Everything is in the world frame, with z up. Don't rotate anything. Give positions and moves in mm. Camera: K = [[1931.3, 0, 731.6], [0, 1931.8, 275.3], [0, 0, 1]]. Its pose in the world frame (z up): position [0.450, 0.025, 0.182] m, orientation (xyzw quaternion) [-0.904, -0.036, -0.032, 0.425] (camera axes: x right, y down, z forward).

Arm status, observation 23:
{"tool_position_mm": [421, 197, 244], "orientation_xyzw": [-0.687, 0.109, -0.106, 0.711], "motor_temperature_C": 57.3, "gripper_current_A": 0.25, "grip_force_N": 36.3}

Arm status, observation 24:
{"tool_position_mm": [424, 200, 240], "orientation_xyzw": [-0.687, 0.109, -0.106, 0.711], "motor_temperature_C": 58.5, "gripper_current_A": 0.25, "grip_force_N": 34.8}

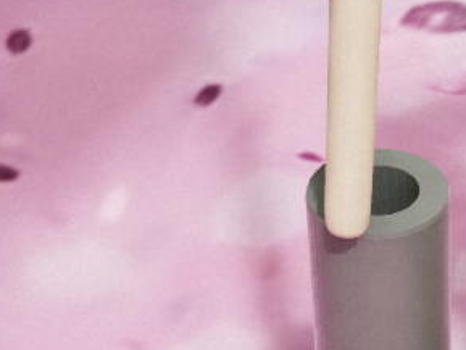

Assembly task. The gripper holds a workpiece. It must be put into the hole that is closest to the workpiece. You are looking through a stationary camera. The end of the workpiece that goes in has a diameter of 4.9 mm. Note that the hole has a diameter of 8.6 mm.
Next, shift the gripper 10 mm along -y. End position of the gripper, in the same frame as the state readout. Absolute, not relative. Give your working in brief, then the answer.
Now at [424, 200, 240]
Move by [0, -10, 0]
x: 424 + 0 = 424
y: 200 - 10 = 190
z: 240 + 0 = 240
=> [424, 190, 240]
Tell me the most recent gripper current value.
0.25 A
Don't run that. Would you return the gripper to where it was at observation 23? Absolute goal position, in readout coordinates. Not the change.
[421, 197, 244]
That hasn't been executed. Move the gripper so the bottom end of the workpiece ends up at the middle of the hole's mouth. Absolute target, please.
[426, 208, 240]
